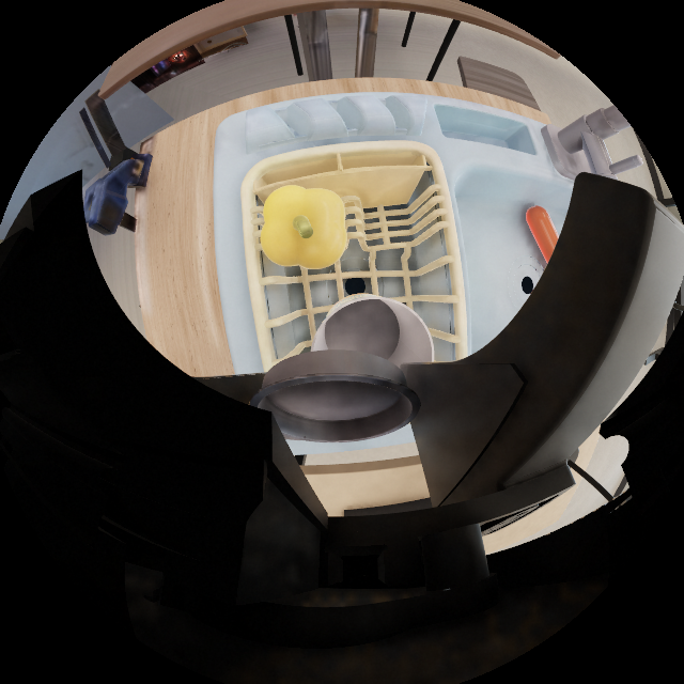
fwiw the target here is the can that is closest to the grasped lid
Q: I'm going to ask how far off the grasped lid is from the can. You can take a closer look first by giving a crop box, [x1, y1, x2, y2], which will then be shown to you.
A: [130, 200, 470, 540]
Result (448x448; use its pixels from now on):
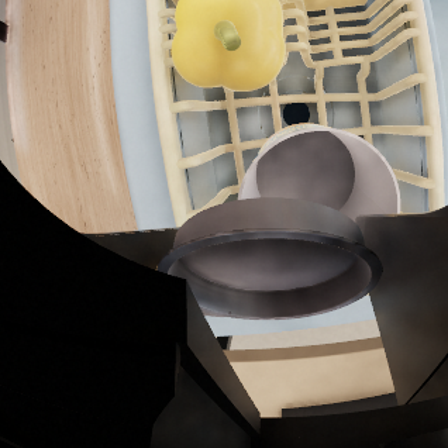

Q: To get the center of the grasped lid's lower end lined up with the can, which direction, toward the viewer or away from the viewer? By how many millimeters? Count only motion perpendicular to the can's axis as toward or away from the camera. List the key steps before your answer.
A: Leading end at (269, 254), can at (321, 212)
Gap along the axis ≈ 21.4 mm
Pushed straight in, it lands at (270, 231)
Its miss has a component of 11.6 px away from the viewer
Scale that way ≈ 2.56 px/mm
Offset = 11.6 / 2.56 = 4.5 mm
=> toward, 4.5 mm

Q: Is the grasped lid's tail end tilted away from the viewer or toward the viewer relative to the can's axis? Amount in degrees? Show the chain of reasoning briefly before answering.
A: Leading end at (269, 254)
10 mm back along its center line: (269, 284)
If it were straight, that would be at (268, 268)
The difference has a component of 19.0 px away from the viewer
At about 3.05 px/mm, that's 19.0 / 3.05 = 6.2 mm
Its tail end leans asin(6.2 / 10) = 38° that way, so its leading end points toward the viewer
=> away, 38 degrees

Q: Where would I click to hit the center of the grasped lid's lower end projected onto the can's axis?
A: (329, 231)
